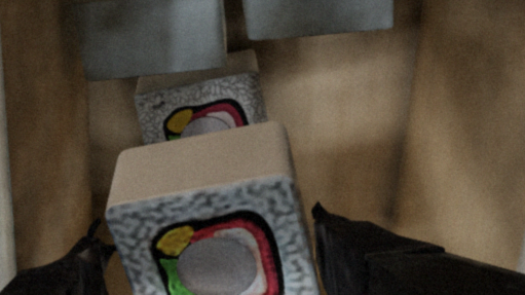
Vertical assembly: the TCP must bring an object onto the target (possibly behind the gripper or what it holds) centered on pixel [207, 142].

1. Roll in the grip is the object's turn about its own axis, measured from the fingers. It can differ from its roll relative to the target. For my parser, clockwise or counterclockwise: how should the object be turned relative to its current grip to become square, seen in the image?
clockwise
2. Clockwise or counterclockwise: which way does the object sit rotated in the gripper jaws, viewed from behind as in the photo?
Counterclockwise
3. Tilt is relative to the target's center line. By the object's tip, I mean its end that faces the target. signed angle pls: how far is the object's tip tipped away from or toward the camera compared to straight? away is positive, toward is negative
-8°
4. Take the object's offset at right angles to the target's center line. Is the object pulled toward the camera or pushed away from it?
pulled
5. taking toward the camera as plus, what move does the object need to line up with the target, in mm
-6 mm
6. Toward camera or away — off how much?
6 mm toward the camera.
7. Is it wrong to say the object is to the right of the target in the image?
No
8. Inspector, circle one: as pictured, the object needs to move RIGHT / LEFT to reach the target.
Left
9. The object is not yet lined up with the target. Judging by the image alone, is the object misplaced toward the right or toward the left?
Toward the right
